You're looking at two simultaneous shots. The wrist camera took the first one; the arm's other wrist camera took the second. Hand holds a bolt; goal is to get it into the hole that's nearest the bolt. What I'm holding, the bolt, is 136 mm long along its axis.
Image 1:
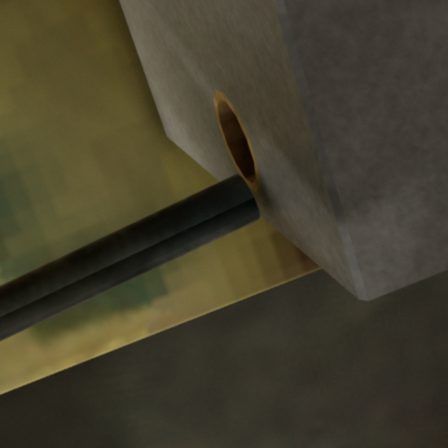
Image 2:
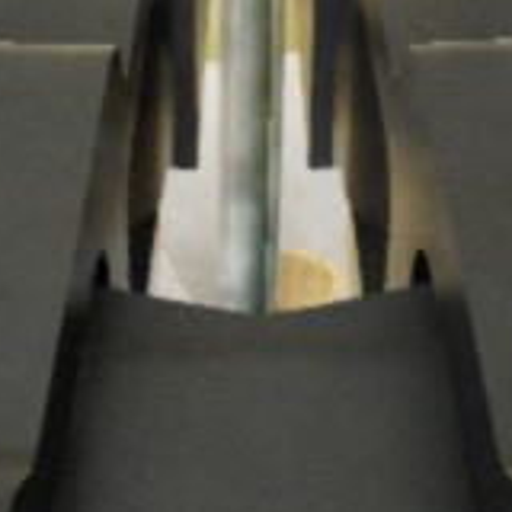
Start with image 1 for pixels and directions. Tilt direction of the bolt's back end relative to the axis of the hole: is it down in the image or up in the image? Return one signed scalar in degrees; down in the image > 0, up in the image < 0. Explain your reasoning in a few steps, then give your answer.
Leading end at (247, 196)
20 mm back along its center line: (87, 272)
If it were straight, that would be at (83, 263)
The difference has a component of 10.2 px down in the image
At about 8.77 px/mm, that's 10.2 / 8.77 = 1.2 mm
Its back end leans asin(1.2 / 20) = 3° that way, so its leading end points up in the image
Answer: 3

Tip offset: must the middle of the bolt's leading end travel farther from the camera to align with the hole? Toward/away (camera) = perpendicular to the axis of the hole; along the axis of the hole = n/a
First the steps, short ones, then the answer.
Image 1: leading end at (247, 196), hole at (236, 141)
Image 2: leading end at (247, 299), hole at (281, 280)
Let g be the gap along the axis, d the offset away from image 1's camera, and s the offset downward in image 1
s ≈ 6.4 mm
In image 1 it looks 1.1 mm out along the axis: 0.98 g + 0.21 d - 0.01 s = 1.1
In image 2 it looks -3.1 mm across the axis (right is positive): -0.67 d - 0.74 s = -3.1
Solving: g = 1.7 mm, d = -2.4 mm
Answer: yes
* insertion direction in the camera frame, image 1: [0.92, -0.38, -0.05]
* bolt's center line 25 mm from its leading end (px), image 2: (251, 75)
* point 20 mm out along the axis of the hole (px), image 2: (294, 106)
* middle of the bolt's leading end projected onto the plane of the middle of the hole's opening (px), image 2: (246, 312)
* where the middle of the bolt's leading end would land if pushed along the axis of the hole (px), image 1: (261, 191)

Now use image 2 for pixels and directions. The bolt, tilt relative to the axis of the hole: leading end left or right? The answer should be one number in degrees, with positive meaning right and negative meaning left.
2

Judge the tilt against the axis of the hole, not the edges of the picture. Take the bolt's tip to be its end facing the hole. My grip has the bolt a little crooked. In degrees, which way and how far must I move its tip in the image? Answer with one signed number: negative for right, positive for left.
2°
